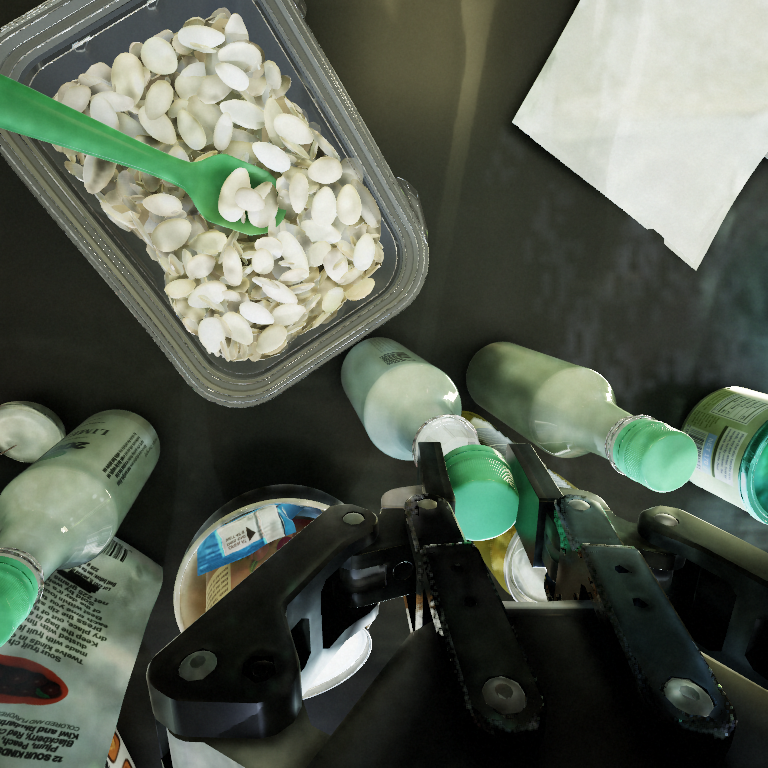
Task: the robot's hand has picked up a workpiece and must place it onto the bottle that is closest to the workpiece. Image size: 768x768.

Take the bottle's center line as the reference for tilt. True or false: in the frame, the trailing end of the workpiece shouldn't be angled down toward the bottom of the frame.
True

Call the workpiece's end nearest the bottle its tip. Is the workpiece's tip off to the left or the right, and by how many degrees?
The right, 11°

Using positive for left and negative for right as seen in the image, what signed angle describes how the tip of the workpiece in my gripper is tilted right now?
-11°
